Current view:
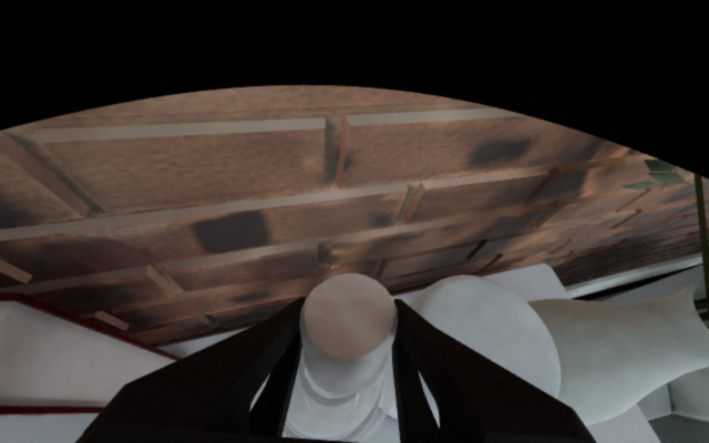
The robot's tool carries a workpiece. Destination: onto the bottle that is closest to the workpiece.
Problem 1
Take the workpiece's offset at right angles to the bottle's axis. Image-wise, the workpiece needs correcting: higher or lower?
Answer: Lower
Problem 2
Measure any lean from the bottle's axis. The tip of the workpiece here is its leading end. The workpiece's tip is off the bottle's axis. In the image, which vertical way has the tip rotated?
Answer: Down
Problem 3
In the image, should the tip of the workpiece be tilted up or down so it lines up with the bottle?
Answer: up
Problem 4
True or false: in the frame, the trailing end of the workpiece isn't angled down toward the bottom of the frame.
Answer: True
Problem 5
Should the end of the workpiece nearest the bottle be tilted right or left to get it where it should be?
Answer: left
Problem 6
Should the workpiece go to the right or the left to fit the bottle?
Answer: It should go to the left.
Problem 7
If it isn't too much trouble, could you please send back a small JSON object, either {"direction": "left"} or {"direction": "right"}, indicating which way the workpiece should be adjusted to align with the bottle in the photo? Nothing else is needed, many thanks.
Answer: {"direction": "left"}
